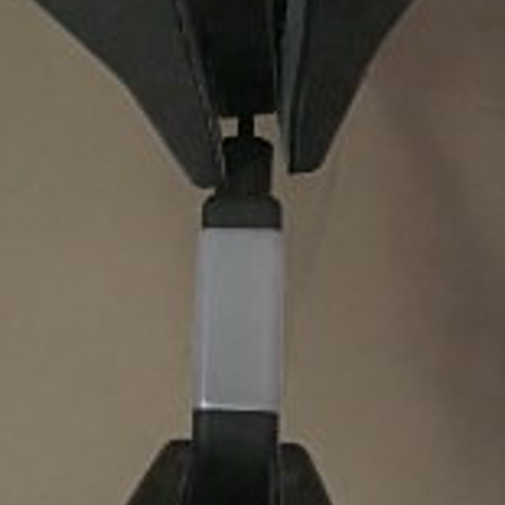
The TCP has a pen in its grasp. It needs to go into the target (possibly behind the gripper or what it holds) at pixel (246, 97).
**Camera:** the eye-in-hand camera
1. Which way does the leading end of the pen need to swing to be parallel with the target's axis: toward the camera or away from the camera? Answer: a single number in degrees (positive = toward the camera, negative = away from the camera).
-4
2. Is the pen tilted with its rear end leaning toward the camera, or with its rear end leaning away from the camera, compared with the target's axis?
Away
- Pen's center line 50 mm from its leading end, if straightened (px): [283, 410]
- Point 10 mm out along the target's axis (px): [253, 150]
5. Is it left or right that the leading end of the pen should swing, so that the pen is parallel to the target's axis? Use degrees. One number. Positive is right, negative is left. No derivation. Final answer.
-8
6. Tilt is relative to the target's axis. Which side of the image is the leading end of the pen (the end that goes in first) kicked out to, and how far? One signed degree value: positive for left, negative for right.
-8°
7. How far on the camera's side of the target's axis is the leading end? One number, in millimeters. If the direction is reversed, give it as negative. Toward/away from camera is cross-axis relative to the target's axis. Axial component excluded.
0
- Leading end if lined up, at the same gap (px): [248, 107]
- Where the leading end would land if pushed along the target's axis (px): [245, 98]
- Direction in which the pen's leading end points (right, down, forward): [0.04, -0.97, 0.24]
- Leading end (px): [246, 108]
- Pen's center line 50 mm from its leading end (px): [236, 414]
